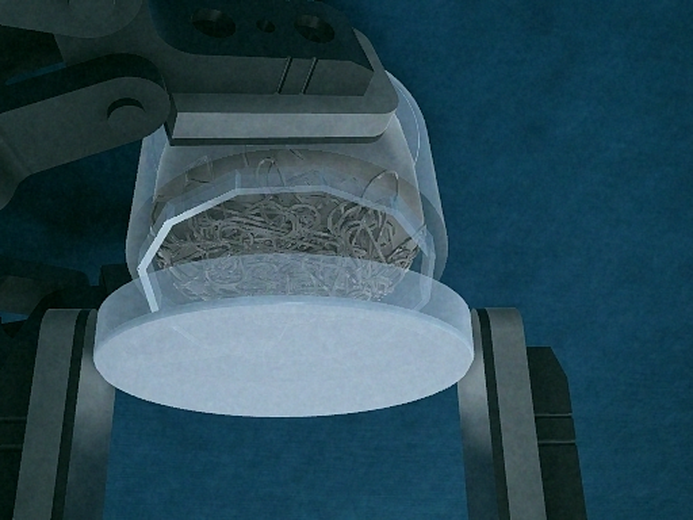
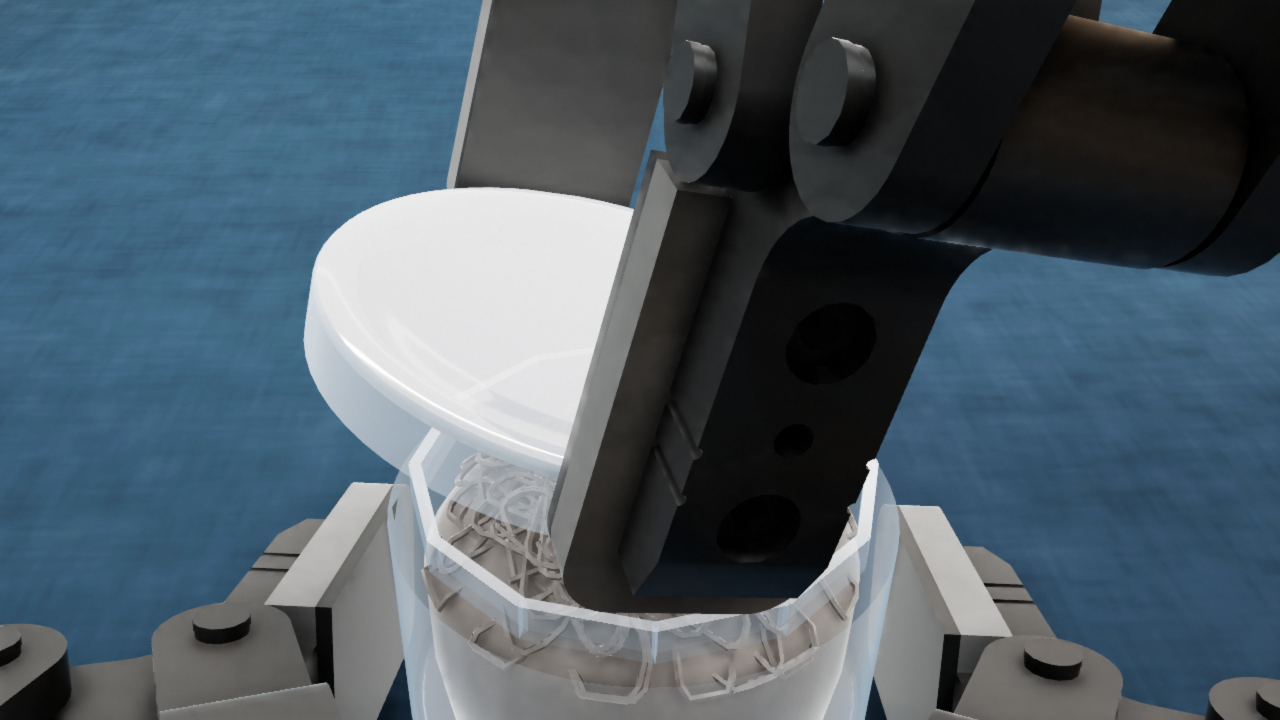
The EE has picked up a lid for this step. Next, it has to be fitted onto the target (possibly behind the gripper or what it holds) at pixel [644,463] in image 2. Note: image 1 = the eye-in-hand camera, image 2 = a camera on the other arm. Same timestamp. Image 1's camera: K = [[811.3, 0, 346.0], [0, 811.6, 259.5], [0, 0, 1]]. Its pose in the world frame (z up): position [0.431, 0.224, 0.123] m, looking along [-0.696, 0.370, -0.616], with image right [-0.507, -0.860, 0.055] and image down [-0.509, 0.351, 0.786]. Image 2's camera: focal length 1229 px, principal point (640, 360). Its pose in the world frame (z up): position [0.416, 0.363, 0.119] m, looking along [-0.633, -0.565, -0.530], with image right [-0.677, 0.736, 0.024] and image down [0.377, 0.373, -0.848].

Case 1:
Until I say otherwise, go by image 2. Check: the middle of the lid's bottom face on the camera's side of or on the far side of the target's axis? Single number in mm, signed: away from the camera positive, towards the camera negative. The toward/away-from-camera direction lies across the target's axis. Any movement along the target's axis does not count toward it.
-1.9

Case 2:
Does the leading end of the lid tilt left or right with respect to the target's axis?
left

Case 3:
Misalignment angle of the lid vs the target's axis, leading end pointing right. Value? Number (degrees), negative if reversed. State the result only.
-13

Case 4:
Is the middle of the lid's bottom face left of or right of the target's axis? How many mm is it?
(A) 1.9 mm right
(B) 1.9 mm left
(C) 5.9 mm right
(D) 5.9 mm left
D

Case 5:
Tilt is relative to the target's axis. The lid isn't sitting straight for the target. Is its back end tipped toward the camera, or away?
Away
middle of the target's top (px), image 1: (289, 285)
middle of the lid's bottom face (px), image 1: (287, 331)
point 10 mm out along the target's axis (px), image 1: (289, 331)
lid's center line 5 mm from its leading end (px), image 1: (286, 360)
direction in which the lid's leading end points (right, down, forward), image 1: [-0.03, -0.91, 0.42]
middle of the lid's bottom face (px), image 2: (592, 368)
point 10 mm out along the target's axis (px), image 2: (647, 390)
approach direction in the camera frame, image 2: [-0.02, 0.85, 0.53]
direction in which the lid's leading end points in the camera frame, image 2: [-0.25, 0.84, 0.48]
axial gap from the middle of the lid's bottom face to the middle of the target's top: 13.9 mm
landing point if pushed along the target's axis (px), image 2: (592, 473)
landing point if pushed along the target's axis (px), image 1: (286, 264)

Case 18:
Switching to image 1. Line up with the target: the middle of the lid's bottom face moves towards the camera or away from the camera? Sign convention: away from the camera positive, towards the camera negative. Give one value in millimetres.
6.2

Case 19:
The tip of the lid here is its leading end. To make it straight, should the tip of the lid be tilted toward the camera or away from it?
The tip should be tilted 13° away from the camera.

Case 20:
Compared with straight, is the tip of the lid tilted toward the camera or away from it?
The tip is tilted 13° toward the camera.
